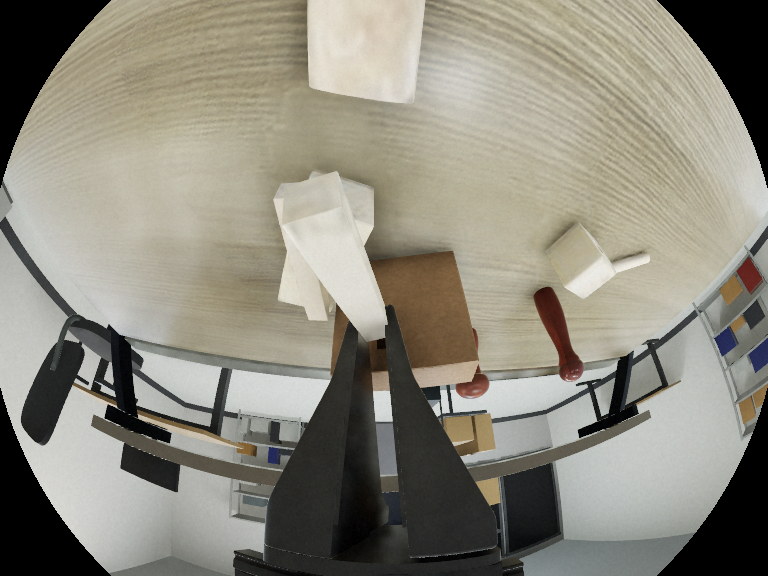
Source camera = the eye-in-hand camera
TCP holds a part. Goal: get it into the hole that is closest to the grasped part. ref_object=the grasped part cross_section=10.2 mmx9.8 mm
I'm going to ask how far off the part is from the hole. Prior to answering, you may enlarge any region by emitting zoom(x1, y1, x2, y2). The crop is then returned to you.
zoom(290, 240, 460, 410)
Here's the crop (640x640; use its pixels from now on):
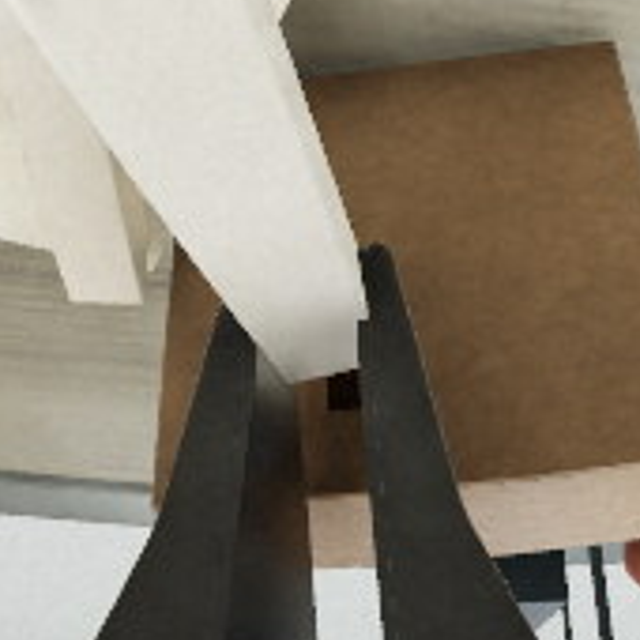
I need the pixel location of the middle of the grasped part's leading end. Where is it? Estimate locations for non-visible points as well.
(327, 328)
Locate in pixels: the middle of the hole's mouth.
(356, 359)
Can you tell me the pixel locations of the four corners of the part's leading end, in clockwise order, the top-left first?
(270, 296), (367, 273), (387, 362), (287, 385)
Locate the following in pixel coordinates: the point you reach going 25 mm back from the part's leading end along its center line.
(276, 231)
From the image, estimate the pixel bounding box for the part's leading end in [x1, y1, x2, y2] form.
[270, 273, 387, 385]
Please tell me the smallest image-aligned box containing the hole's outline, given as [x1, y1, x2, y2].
[300, 306, 415, 413]
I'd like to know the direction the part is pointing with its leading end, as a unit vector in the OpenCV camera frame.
[0.14, 0.44, 0.89]
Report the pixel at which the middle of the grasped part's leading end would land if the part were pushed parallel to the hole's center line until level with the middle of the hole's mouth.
(359, 412)
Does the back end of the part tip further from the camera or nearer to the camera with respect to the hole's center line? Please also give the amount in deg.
11.9° nearer
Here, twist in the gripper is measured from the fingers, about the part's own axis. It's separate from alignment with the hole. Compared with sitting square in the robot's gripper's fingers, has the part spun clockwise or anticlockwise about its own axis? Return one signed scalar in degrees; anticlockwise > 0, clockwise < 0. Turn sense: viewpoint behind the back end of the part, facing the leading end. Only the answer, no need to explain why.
8.3
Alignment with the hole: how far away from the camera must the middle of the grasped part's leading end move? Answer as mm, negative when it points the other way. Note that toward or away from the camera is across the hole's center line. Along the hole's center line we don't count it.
7.0
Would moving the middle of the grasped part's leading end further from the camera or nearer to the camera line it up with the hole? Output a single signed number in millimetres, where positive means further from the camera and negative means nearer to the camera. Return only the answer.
7.0
